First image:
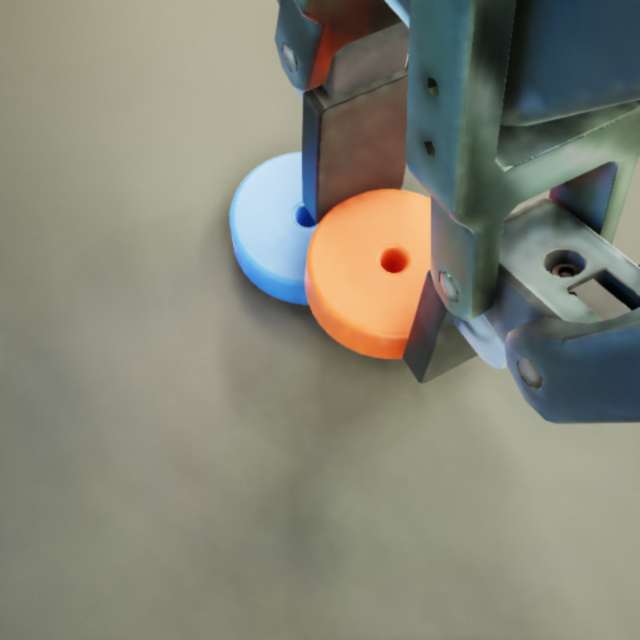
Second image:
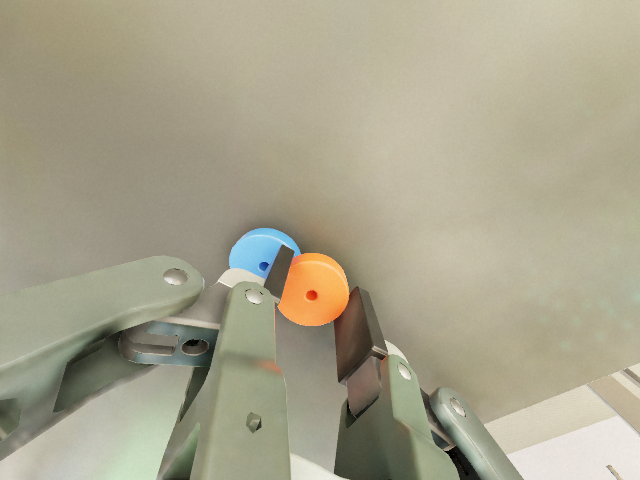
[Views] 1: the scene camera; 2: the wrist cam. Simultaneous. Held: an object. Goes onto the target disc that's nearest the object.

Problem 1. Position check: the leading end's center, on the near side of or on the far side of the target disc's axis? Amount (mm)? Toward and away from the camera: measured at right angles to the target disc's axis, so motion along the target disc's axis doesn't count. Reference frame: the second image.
1.4 mm to the far side
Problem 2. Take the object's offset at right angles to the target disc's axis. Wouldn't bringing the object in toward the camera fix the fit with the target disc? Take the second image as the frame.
Yes
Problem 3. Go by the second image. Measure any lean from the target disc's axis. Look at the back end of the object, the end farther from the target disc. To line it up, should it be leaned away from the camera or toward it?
Away
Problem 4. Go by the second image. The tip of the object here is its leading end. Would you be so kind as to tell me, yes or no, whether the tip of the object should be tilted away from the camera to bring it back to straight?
No
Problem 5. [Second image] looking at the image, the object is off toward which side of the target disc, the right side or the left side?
the right side
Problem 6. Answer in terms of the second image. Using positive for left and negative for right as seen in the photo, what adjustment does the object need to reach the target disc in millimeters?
+24.8 mm
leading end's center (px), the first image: [386, 285]
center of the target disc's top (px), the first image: [307, 215]
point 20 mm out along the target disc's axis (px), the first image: [307, 161]
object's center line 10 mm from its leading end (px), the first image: [393, 260]
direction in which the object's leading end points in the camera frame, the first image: [-0.06, 0.46, 0.89]
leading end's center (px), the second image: [312, 284]
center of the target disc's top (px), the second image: [264, 267]
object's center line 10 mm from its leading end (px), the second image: [311, 296]
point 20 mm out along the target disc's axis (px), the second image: [252, 292]
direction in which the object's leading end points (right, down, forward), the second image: [-0.01, -0.36, 0.93]
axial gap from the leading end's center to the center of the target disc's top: 2.0 mm
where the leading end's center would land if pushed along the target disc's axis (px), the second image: [312, 282]
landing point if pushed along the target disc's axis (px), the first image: [385, 289]
